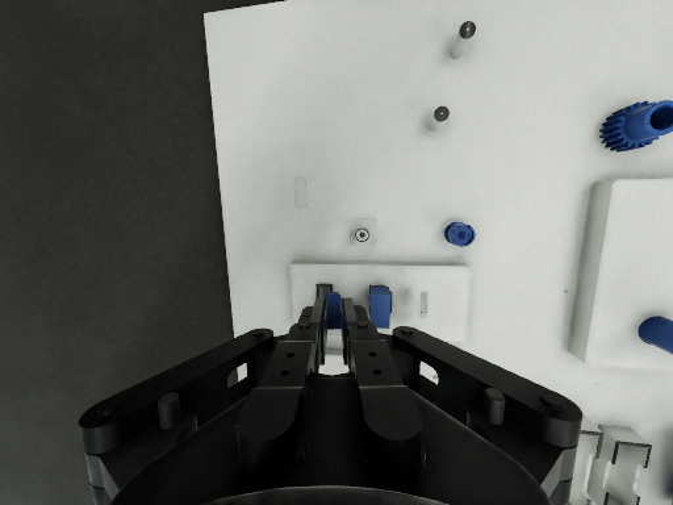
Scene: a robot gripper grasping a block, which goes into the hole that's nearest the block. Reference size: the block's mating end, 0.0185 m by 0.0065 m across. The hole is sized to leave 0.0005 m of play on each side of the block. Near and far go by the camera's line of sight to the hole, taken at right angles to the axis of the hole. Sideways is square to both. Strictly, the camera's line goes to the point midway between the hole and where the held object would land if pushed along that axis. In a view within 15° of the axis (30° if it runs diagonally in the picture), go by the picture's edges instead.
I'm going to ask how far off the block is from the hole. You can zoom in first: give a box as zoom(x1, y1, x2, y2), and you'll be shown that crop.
zoom(260, 230, 400, 370)
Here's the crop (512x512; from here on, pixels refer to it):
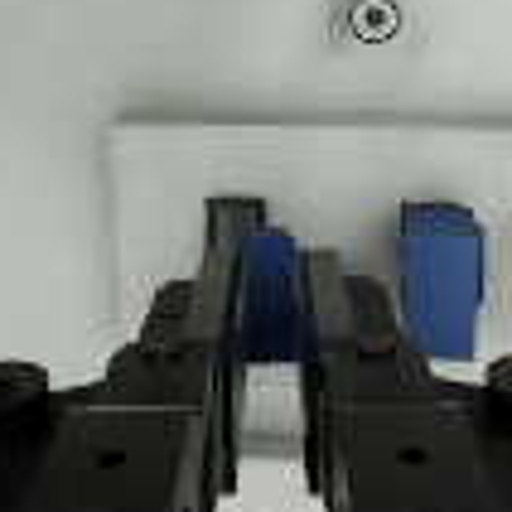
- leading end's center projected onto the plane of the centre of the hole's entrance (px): (272, 273)
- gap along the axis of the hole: 1.3 mm
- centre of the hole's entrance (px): (237, 258)
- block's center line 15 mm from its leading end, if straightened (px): (257, 309)

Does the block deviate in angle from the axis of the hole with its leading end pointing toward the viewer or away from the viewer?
away
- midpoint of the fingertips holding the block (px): (271, 322)
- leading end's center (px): (271, 275)
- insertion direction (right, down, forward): [0.15, -0.17, 0.97]
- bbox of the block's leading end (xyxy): [253, 227, 289, 323]

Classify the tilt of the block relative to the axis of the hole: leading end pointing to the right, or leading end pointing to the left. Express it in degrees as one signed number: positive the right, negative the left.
-7

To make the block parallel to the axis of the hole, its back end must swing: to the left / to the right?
left
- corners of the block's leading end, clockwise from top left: (253, 227), (288, 227), (289, 323), (254, 323)
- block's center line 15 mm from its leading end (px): (269, 307)
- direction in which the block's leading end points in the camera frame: [0.01, -0.15, 0.99]
